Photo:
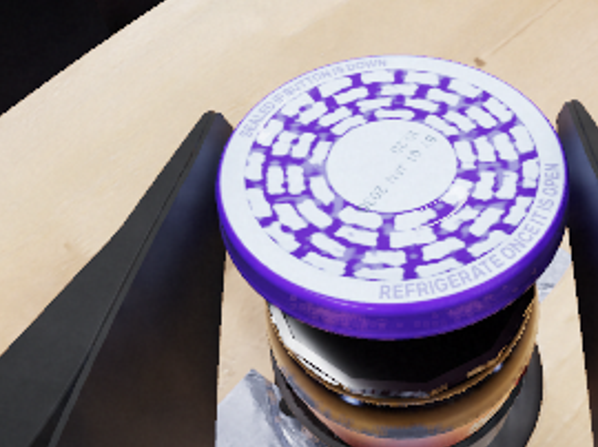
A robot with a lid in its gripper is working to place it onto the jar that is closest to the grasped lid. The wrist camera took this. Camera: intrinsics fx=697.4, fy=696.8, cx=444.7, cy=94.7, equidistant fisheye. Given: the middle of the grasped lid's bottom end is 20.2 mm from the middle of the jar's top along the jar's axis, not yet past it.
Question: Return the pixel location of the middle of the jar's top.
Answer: (397, 254)

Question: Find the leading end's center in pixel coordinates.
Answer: (392, 189)

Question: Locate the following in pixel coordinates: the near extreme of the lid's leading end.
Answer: (407, 341)

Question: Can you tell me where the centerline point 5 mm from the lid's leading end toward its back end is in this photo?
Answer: (391, 170)

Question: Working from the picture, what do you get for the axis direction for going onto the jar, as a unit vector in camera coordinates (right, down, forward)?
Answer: [-0.03, 0.56, 0.82]

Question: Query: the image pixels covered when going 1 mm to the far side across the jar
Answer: 4.4

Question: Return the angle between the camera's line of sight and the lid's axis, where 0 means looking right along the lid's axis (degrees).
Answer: 42.8 deg

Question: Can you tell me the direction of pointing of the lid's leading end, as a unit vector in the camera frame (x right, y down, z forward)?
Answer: [-0.02, 0.77, 0.64]

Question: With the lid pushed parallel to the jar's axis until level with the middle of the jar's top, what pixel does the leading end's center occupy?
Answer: (396, 231)

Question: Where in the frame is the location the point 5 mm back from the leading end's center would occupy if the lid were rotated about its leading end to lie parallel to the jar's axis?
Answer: (392, 177)

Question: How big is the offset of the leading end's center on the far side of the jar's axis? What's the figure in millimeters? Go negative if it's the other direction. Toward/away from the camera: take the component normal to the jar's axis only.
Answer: 5.5

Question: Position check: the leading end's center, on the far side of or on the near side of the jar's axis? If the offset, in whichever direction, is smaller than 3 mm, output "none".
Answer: far side

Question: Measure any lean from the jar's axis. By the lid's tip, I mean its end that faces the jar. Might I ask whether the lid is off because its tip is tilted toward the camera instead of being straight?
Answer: Yes

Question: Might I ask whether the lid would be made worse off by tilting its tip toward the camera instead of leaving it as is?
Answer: Yes
